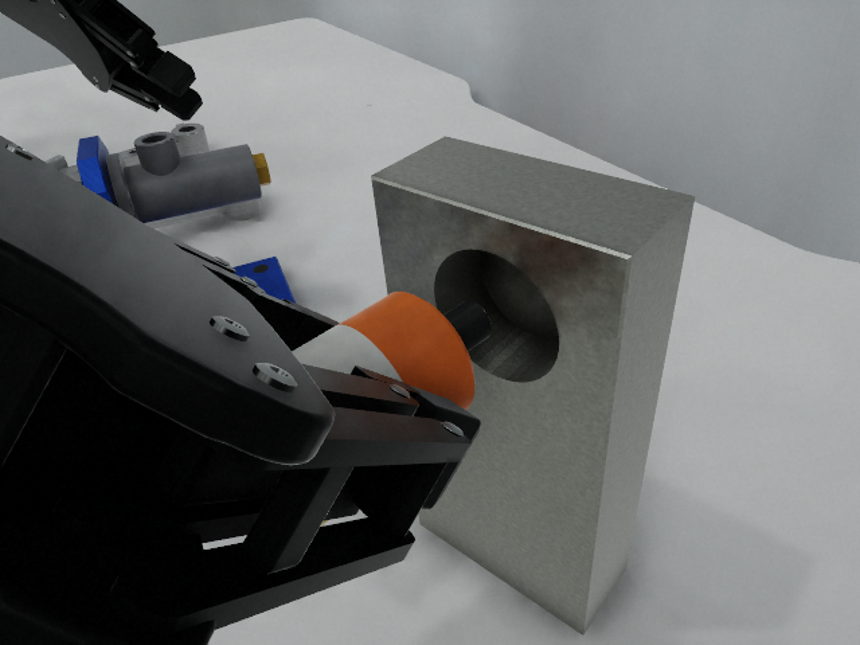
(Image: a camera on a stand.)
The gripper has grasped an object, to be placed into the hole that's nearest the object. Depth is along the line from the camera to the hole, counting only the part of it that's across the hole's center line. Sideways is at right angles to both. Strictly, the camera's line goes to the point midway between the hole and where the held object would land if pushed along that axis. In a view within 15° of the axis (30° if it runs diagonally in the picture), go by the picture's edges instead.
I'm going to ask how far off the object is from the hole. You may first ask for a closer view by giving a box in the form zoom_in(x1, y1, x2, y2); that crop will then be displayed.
zoom_in(380, 190, 630, 440)
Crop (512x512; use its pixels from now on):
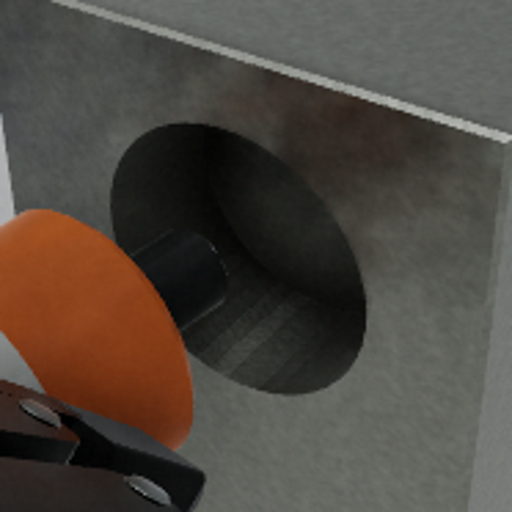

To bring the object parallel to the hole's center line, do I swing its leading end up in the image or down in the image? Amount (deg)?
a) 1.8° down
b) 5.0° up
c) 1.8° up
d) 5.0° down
b

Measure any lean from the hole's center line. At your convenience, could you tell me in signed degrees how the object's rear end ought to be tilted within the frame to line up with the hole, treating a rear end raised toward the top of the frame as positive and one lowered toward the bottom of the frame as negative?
-5.0°

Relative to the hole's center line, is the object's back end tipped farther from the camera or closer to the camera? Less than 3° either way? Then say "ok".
farther

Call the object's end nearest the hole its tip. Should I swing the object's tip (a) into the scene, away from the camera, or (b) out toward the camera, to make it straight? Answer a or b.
a

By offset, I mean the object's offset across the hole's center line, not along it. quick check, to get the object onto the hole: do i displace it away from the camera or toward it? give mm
away from the camera, 2 mm

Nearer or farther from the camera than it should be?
nearer
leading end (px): (199, 264)
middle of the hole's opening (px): (230, 264)
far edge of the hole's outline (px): (159, 322)
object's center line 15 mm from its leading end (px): (89, 337)
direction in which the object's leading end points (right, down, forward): [0.74, -0.47, 0.49]
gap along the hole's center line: 5 mm
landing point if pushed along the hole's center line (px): (226, 241)
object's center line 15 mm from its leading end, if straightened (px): (103, 343)
